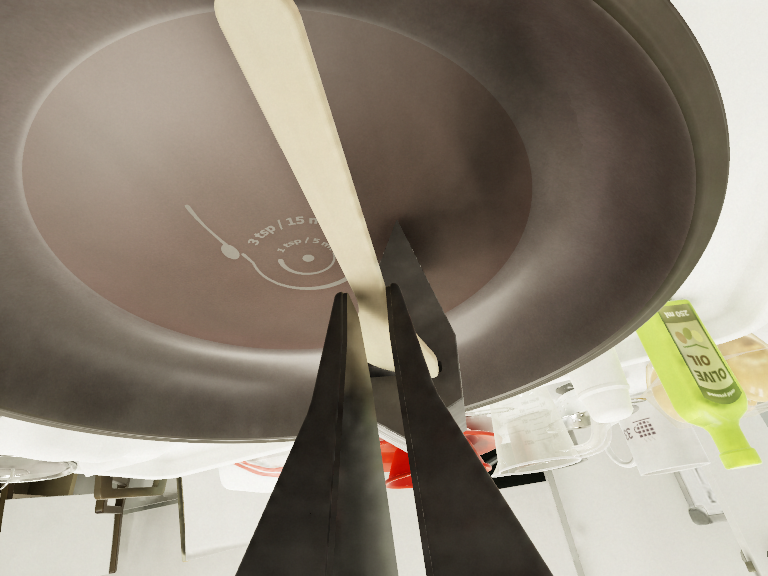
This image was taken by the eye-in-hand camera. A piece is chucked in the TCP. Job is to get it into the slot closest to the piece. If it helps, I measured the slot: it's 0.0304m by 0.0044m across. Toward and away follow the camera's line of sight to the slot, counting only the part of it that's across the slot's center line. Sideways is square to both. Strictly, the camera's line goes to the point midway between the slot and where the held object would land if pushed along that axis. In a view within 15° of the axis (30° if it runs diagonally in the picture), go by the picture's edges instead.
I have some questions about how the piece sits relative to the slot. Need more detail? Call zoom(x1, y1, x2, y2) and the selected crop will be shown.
zoom(270, 200, 480, 410)
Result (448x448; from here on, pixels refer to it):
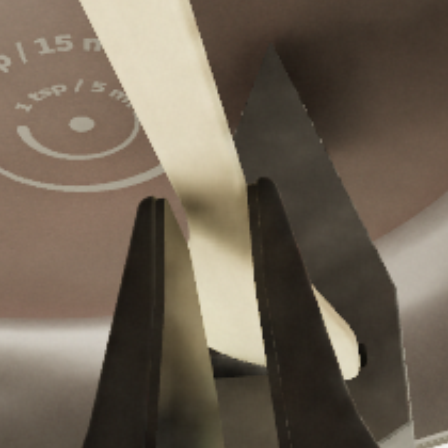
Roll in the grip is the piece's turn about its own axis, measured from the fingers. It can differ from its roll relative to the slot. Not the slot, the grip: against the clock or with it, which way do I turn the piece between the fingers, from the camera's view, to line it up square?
against
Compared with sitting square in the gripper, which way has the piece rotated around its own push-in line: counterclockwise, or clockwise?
It has rotated clockwise, by 21.8 degrees.
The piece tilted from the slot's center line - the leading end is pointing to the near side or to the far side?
far side
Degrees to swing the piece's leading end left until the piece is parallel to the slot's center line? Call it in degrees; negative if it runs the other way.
-1.1
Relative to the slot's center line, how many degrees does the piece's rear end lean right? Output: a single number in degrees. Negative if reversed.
1.1
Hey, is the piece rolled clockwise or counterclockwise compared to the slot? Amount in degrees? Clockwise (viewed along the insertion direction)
17.4° clockwise
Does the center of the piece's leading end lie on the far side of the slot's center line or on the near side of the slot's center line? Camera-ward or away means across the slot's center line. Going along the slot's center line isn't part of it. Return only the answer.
near side
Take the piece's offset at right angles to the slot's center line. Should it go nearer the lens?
No
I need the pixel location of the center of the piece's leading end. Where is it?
(282, 364)
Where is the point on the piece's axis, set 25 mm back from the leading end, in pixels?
(260, 312)
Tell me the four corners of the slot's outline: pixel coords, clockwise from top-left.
(198, 356), (365, 342), (367, 366), (197, 380)
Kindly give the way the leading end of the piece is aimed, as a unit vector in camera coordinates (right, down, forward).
[0.16, 0.48, 0.86]
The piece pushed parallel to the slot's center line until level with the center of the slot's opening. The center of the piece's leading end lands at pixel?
(285, 371)
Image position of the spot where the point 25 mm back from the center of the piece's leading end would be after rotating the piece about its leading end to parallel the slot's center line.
(255, 307)
